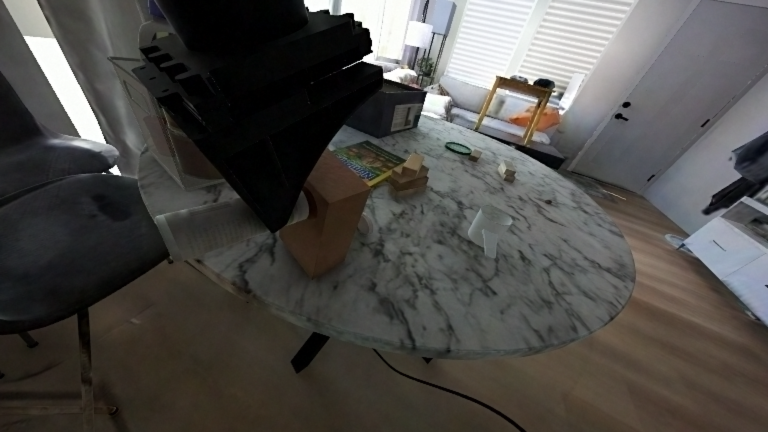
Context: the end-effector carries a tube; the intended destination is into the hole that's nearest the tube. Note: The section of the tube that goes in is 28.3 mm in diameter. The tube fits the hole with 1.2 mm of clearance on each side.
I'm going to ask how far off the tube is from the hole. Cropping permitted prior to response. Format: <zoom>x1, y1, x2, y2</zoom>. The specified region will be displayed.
<zoom>120, 130, 360, 370</zoom>
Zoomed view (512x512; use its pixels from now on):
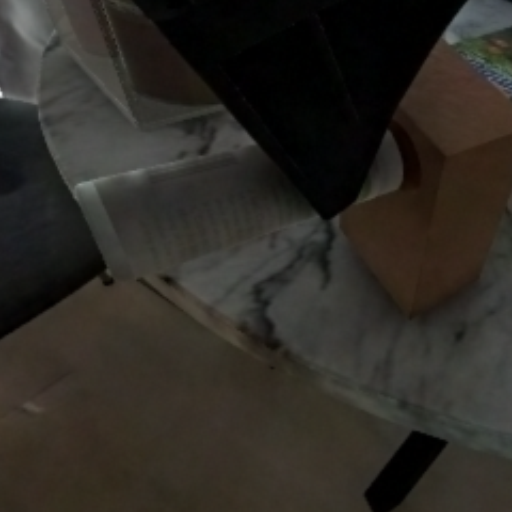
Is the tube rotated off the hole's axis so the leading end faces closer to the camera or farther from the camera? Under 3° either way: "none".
none
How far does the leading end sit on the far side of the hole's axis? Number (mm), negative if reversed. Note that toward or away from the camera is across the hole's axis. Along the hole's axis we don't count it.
-1
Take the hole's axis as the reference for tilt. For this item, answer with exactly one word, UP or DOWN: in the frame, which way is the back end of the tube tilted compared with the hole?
UP
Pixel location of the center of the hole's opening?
[397, 156]
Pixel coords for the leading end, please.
[382, 154]
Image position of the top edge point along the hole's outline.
[383, 118]
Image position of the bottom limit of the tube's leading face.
[395, 190]
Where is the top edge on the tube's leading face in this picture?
[369, 119]
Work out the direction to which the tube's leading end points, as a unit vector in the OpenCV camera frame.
[0.67, -0.30, 0.68]
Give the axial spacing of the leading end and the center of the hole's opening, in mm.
6
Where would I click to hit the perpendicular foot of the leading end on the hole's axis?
[383, 161]
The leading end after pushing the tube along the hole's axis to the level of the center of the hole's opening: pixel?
[397, 150]
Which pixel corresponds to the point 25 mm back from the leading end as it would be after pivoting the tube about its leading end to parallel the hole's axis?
[316, 176]
